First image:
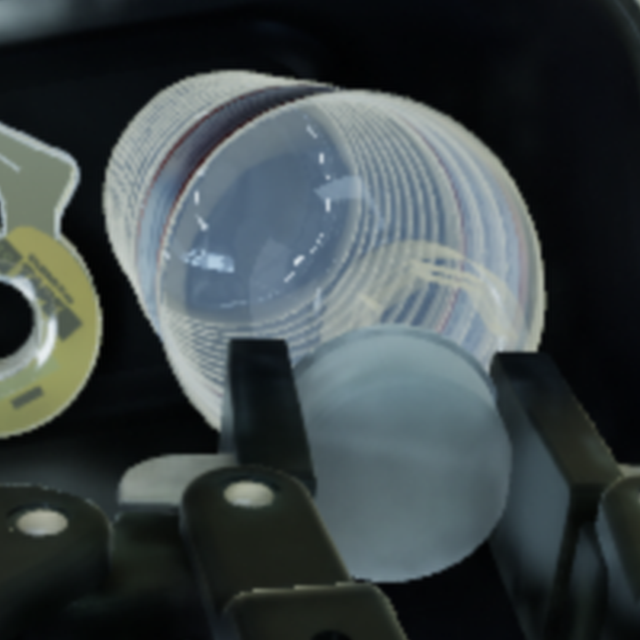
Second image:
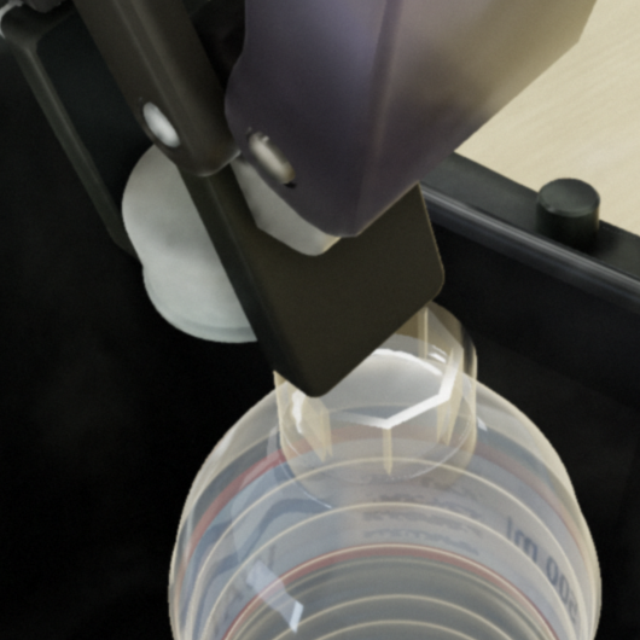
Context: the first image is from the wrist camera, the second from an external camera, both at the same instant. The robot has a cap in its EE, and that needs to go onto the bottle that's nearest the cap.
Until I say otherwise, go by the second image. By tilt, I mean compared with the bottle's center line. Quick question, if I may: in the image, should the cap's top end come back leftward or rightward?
It should come back 12° rightward.
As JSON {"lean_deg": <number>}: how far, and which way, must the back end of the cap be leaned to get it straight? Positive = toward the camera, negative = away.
{"lean_deg": -2}
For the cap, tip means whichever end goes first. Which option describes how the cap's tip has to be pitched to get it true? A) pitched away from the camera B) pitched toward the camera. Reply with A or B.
B
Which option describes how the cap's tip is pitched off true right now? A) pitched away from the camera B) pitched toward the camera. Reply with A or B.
A
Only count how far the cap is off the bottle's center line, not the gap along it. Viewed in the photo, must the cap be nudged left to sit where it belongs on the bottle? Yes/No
No
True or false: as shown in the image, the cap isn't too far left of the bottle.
False
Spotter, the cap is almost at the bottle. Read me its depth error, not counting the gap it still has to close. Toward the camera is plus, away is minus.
-4.9 mm
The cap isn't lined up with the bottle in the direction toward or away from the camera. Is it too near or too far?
Too far
